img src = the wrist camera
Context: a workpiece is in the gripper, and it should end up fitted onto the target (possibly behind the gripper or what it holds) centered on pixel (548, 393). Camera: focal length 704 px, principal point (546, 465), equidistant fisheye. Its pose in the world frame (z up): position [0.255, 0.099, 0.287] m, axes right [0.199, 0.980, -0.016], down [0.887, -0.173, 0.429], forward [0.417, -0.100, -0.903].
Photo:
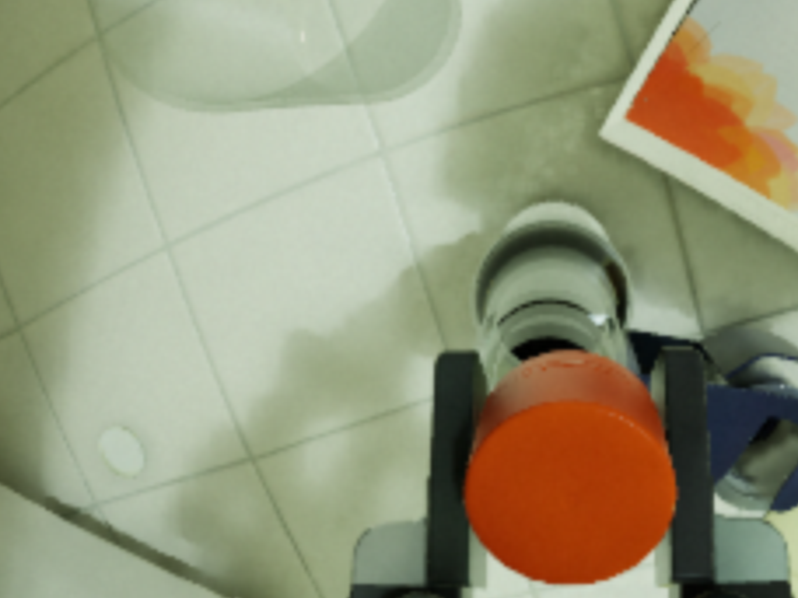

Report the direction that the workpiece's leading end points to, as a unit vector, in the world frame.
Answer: [-0.03, 0.02, -1.00]
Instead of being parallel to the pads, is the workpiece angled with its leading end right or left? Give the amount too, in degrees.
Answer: 0°
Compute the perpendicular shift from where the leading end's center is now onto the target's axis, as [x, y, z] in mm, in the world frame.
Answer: [-6.0, -2.7, 0.0]
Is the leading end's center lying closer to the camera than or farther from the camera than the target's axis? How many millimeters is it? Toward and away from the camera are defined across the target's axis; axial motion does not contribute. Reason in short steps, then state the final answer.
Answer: Leading end at (569, 437), target at (548, 393)
Gap along the axis ≈ 7.5 mm
Pushed straight on, it lands at (569, 421)
Its miss has a component of 27.8 px farther from the camera
Scale that way ≈ 5.16 px/mm
Offset = 27.8 / 5.16 = 5.4 mm
Answer: 5.4 mm farther
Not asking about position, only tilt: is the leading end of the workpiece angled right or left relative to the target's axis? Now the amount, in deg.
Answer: 1° right
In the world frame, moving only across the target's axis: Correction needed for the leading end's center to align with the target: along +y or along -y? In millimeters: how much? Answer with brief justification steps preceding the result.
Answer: Move right ≈ -3.8 mm, along [0.19, 0.98, 0.00]
Move farther from the camera ≈ -5.4 mm, along [0.98, -0.19, 0.00]
y: -3.8 × 0.98 + -5.4 × -0.19 = -2.7 mm
Answer: 2.7 mm -y
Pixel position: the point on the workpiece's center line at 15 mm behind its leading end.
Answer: (569, 478)
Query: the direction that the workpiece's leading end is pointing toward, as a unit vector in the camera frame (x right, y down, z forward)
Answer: [0.03, -0.46, 0.89]
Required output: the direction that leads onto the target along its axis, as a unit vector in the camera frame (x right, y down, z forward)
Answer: [0.02, -0.43, 0.90]
